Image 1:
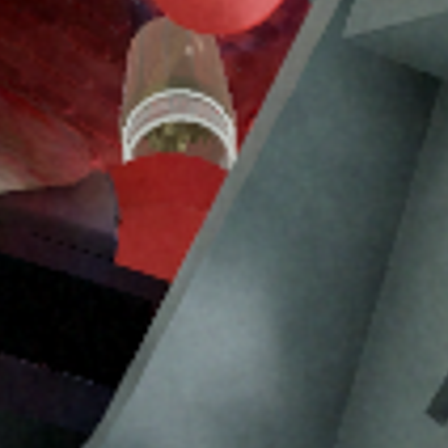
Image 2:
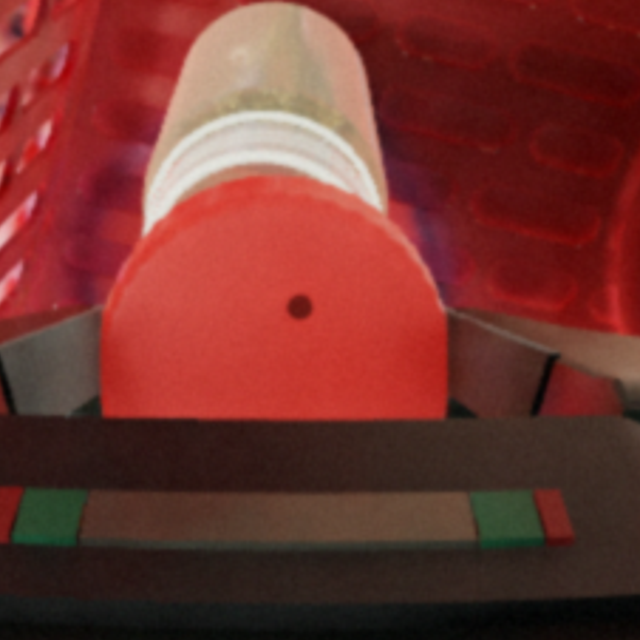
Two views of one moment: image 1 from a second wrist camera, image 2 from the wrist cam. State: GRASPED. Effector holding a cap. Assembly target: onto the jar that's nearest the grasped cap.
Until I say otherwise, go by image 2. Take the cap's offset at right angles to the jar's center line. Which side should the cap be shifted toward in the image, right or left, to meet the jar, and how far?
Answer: Left, 2.5 mm
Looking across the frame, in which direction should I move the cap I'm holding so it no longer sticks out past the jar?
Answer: To the left.
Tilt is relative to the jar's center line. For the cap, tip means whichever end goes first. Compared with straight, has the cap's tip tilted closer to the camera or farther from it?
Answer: Farther from the camera.
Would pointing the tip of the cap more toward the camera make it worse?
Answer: No
